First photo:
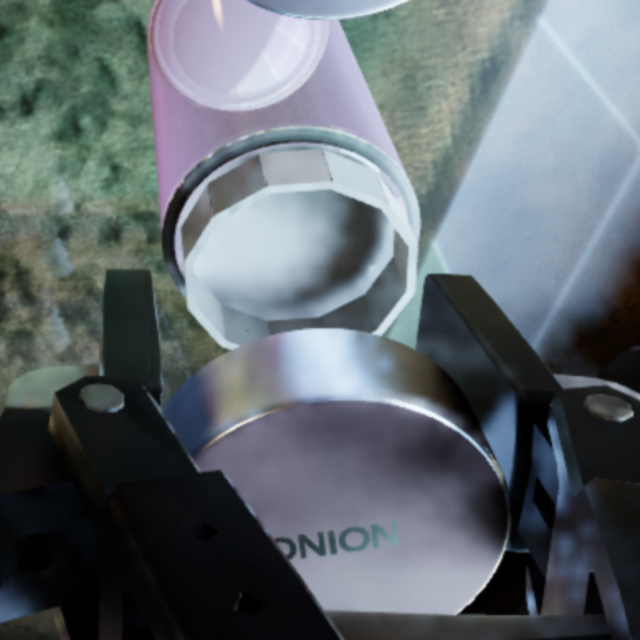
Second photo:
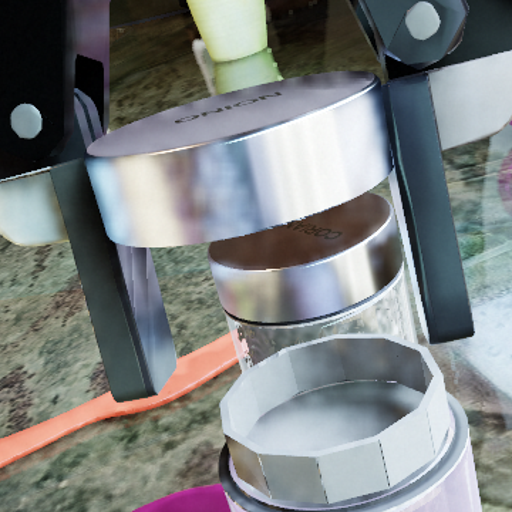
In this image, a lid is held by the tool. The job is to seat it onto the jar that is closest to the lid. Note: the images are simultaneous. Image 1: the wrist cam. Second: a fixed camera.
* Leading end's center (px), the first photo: (310, 463)
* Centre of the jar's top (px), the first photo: (300, 277)
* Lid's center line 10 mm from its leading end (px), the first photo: (326, 523)
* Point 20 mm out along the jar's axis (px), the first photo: (322, 368)
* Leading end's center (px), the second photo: (248, 195)
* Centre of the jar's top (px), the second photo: (326, 389)
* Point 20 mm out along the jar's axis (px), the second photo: (300, 282)
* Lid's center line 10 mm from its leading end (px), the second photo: (232, 128)
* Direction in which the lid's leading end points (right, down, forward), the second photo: [0.24, 0.89, 0.39]
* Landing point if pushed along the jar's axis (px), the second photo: (301, 398)
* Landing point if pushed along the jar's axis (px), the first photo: (272, 282)
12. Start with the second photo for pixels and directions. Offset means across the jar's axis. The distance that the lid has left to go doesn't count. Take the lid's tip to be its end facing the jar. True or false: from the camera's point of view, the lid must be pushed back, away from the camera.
True
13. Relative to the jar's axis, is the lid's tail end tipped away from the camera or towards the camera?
Away
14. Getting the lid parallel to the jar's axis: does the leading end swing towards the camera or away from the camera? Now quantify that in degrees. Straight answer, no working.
Away, 5.5°
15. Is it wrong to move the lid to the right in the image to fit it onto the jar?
No
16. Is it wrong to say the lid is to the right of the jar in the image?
Yes
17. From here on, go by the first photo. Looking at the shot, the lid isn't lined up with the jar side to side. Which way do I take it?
Right
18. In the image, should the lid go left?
No
